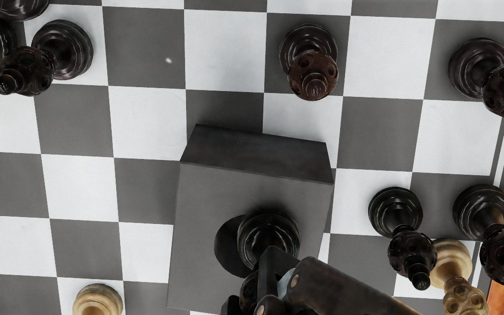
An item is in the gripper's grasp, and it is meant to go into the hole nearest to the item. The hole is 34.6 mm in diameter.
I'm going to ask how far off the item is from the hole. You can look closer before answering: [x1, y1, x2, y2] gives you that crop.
[180, 95, 400, 315]
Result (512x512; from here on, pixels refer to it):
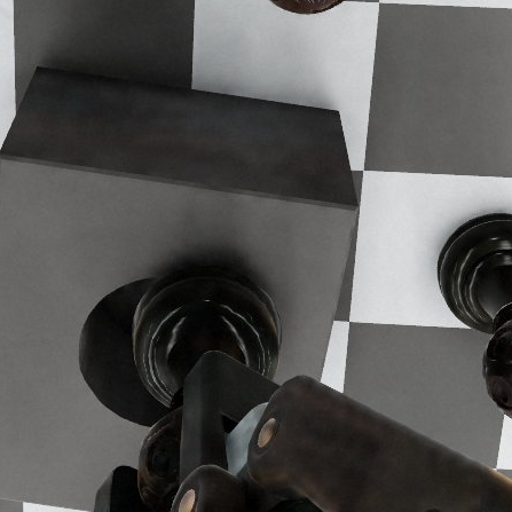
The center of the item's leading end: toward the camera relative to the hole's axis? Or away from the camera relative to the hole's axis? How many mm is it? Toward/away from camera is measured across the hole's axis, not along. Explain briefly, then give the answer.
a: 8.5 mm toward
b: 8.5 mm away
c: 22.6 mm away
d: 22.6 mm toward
Leading end at (207, 330), hole at (166, 355)
Gap along the axis ≈ 3.7 mm
Pushed straight in, it lands at (208, 320)
Its miss has a component of 37.5 px toward the camera
Scale that way ≈ 4.43 px/mm
Offset = 37.5 / 4.43 = 8.5 mm
Final answer: a
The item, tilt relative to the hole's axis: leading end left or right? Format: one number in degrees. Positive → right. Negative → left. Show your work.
Leading end at (207, 330)
10 mm back along its center line: (206, 358)
If it were straight, that would be at (206, 358)
The difference has a component of 0.4 px left
At about 5.43 px/mm, that's 0.4 / 5.43 = 0.1 mm
Its rear end leans asin(0.1 / 10) = 1° that way, so its leading end points right
Final answer: 1
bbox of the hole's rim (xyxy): [78, 277, 253, 429]
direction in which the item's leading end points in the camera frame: [0.06, -0.38, 0.92]
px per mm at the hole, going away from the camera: 4.4
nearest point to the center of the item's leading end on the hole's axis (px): (165, 365)
